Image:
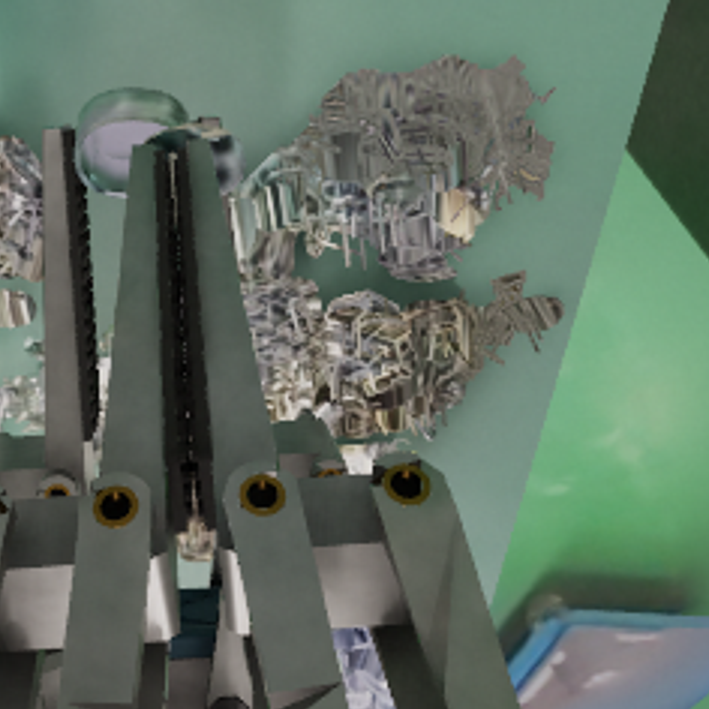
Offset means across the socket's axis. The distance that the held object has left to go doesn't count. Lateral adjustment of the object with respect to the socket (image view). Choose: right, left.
Left

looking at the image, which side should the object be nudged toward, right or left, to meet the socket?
left

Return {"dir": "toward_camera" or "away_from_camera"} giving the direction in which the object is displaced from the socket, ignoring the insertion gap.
{"dir": "toward_camera"}

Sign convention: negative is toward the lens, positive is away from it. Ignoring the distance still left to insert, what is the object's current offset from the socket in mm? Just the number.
-3.0
